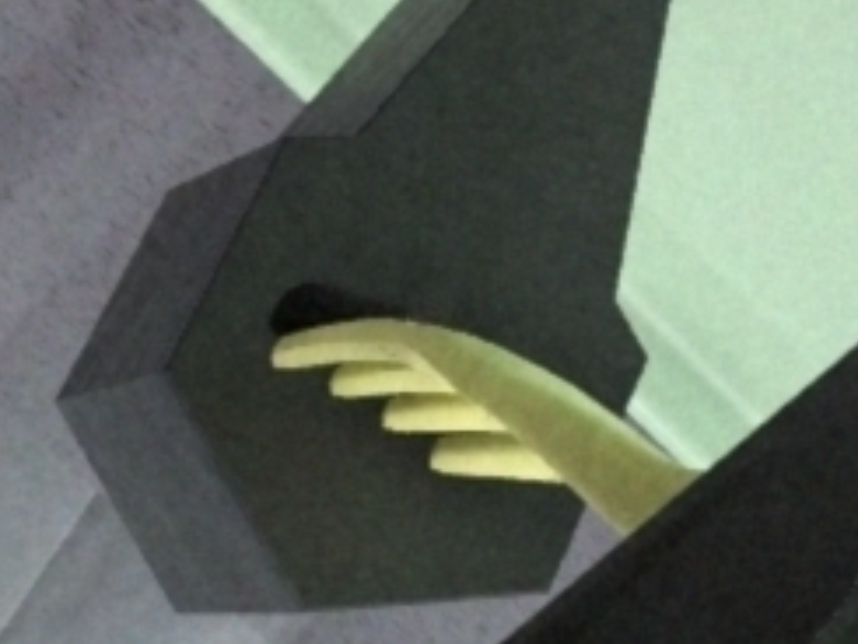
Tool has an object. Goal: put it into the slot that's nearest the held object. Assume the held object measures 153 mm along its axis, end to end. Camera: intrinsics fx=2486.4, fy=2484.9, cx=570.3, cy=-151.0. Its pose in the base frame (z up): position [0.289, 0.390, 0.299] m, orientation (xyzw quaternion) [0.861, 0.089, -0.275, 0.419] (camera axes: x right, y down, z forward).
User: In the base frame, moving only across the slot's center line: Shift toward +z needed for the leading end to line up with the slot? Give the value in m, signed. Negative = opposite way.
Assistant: -0.0067
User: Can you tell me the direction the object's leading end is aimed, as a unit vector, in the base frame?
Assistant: [-0.72, -0.69, 0.06]
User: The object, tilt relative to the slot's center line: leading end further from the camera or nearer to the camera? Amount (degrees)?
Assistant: 8° nearer
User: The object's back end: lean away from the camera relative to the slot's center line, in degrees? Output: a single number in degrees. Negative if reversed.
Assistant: 8
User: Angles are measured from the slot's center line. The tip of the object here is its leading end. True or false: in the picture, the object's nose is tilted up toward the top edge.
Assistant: True
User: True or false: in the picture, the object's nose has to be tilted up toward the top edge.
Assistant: False
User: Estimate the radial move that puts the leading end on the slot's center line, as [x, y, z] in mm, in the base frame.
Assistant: [2.2, -1.7, -6.7]
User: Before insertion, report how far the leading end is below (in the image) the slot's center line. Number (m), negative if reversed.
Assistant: 0.0021
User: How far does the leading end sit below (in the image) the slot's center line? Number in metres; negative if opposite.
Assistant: 0.0021
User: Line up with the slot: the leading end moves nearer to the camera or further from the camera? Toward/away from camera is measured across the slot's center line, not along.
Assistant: Further
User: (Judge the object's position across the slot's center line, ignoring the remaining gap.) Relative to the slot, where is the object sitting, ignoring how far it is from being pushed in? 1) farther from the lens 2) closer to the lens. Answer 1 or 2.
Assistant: 2
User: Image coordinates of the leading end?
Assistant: (363, 400)
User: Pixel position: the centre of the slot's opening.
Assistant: (419, 364)
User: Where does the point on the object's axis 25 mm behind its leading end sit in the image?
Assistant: (525, 393)
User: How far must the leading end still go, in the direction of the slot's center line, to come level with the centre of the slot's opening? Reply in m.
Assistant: 0.0023 m
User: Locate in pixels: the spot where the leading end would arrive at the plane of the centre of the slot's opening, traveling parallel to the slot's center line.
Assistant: (353, 402)
